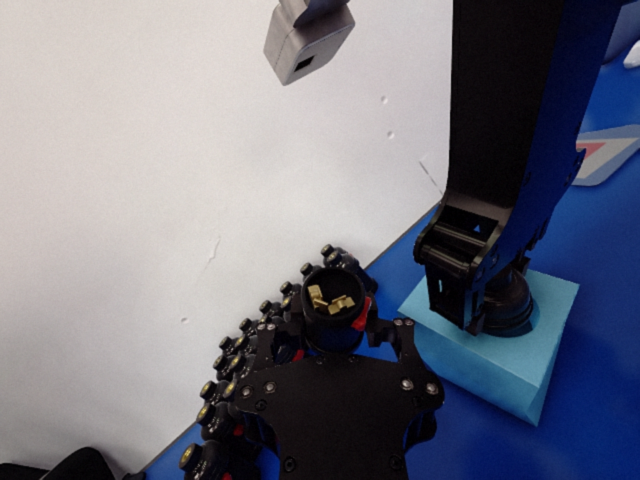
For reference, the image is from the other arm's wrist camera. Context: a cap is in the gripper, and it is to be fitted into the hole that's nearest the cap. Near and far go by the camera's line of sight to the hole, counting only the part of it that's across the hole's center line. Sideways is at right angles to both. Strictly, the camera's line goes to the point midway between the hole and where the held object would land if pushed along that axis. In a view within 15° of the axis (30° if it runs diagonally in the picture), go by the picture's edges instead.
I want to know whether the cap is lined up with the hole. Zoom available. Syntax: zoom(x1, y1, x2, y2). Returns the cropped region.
zoom(340, 230, 540, 430)
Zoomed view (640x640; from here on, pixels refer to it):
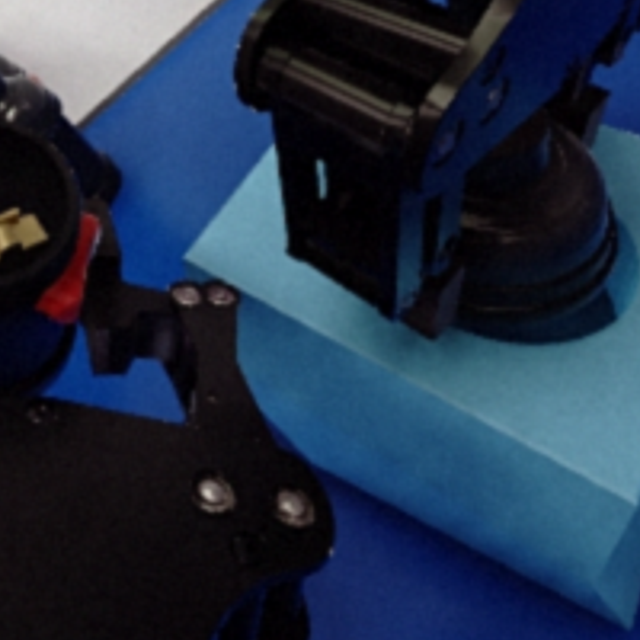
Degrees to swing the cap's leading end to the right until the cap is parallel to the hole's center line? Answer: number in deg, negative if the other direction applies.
-5
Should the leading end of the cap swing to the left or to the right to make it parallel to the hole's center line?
left
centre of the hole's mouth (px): [493, 238]
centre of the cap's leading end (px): [476, 229]
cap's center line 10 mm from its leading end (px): [477, 195]
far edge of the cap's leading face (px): [492, 150]
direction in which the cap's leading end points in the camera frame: [0.34, 0.76, 0.56]
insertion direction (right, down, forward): [0.27, 0.75, 0.60]
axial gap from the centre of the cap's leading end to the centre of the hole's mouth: 1.7 mm
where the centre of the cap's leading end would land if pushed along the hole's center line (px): [475, 234]
